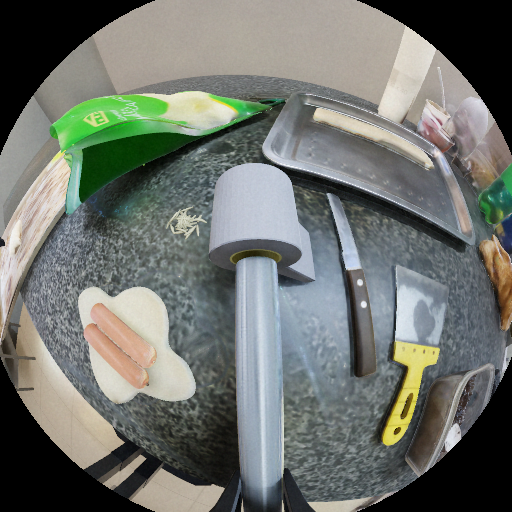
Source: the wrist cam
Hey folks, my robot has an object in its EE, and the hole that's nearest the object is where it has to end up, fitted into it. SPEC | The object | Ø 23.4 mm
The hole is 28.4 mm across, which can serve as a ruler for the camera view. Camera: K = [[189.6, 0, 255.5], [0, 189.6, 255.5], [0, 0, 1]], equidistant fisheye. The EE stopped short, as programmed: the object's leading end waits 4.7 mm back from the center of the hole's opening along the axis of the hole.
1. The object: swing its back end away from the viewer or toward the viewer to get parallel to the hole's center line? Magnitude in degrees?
5° away

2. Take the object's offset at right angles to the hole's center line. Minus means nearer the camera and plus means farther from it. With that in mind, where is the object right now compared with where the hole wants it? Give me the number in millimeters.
-3.5 mm

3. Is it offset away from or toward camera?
Toward

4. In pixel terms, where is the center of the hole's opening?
[255, 259]

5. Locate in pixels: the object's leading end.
[256, 264]

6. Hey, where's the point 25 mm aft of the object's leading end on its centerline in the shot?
[257, 308]

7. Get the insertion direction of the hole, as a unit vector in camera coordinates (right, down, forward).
[-0.03, -0.93, 0.36]

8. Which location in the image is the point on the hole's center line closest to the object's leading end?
[255, 266]

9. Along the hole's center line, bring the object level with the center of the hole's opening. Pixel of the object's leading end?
[256, 257]

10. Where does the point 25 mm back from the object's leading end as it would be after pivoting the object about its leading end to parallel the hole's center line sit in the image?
[257, 308]

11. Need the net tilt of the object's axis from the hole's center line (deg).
5
